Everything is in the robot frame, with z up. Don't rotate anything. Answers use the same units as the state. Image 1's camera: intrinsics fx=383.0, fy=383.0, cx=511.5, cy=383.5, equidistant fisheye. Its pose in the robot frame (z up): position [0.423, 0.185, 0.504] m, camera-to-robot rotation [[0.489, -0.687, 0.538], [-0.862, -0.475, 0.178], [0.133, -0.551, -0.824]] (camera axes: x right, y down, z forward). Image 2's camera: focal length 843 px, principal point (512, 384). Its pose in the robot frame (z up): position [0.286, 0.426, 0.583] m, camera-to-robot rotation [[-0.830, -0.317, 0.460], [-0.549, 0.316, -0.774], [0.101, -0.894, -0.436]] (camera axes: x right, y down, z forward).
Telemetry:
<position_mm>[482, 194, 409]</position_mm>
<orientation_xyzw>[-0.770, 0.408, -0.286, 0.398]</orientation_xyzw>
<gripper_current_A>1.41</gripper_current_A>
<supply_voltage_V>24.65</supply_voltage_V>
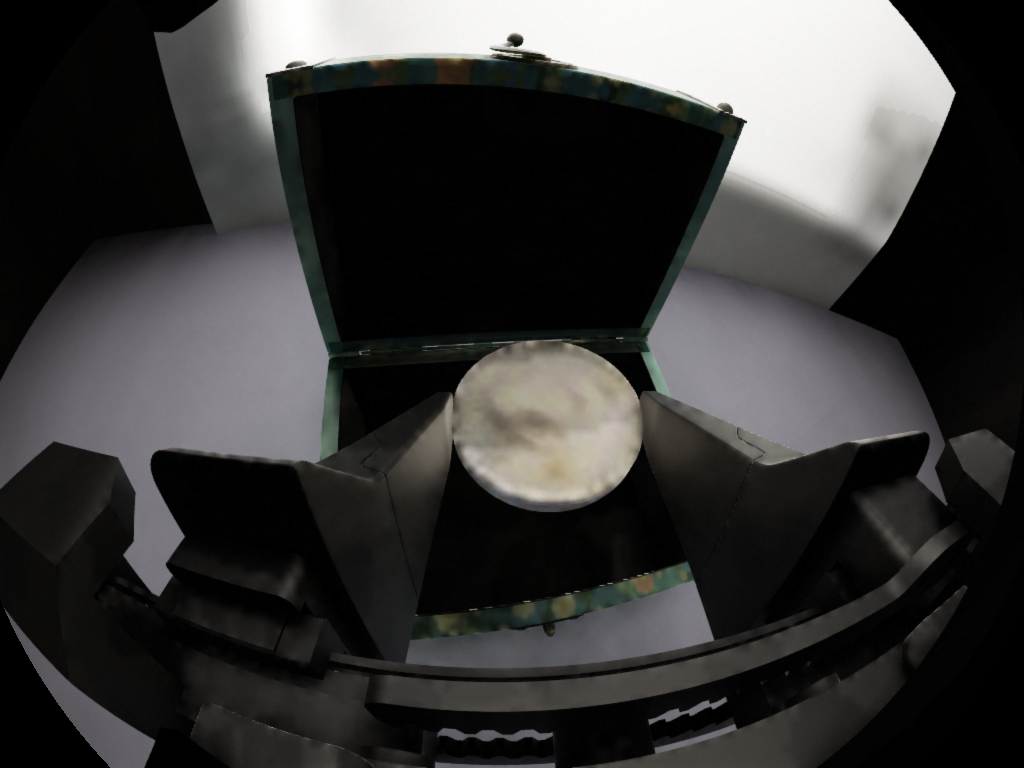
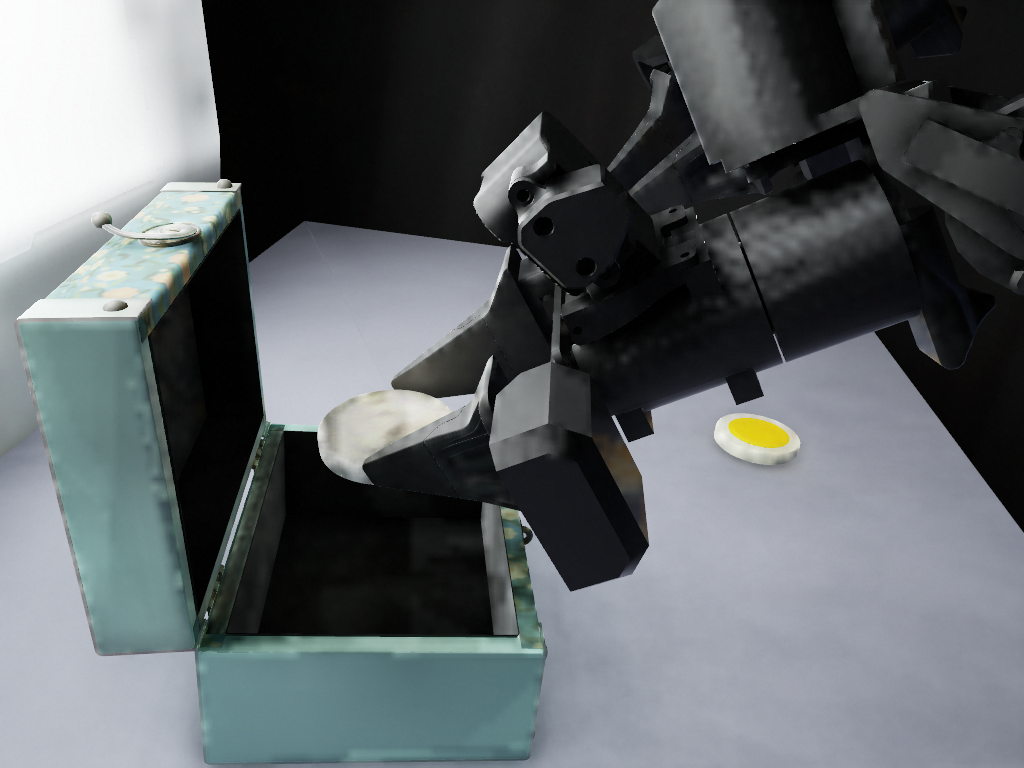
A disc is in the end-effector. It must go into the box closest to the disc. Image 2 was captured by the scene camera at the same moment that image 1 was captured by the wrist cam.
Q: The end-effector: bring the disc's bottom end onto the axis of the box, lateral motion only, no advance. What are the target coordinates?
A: [482, 196, 409]
